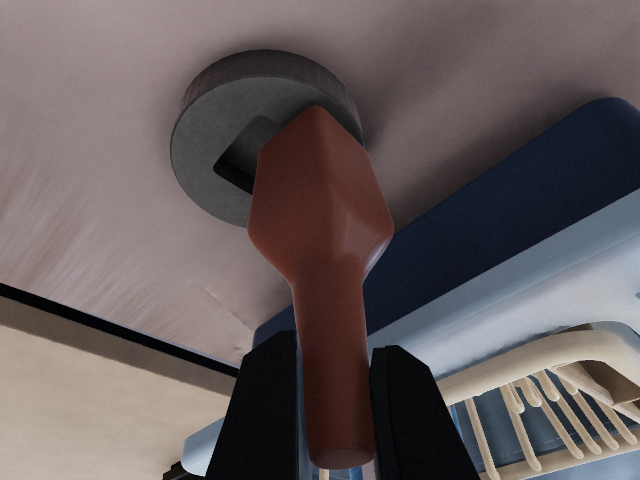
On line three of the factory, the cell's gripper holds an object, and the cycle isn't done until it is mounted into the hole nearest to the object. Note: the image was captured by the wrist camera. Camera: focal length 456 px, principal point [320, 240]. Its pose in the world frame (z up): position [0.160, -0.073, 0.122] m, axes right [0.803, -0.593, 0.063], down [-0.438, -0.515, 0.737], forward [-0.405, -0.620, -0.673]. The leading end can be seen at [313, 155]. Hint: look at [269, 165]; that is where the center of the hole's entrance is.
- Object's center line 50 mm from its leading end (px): [323, 257]
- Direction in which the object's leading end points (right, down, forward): [-0.06, -0.72, 0.69]
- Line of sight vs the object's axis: 36 degrees
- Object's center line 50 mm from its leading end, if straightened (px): [322, 259]
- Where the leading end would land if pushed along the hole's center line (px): [313, 150]

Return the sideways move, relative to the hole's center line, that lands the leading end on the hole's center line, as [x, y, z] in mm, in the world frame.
[-17.2, 4.8, 0.0]

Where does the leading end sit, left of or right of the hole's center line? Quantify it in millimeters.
Right, 16.5 mm

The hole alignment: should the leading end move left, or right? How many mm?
Left, 16.5 mm

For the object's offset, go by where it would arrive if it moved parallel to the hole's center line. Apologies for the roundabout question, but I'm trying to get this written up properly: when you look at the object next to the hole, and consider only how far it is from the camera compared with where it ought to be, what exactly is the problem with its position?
It's too close to the camera

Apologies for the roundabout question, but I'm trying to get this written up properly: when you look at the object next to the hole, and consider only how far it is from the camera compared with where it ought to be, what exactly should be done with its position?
Move it farther from the camera

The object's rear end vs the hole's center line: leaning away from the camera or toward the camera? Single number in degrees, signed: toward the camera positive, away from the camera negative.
+1

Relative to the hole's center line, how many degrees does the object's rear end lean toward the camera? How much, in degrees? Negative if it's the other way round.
+1

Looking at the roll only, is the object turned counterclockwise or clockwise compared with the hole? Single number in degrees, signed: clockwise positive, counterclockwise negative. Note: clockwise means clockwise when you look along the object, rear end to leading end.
+7

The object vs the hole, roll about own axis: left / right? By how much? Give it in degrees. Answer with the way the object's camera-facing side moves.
Right, 7 degrees

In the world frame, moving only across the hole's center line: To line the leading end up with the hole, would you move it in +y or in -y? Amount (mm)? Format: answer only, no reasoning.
+y, 4.8 mm

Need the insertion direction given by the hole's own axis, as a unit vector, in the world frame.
[0.00, 0.00, -1.00]

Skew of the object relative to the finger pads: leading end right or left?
Left

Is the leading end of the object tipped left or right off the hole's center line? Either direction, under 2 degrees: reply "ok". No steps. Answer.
ok
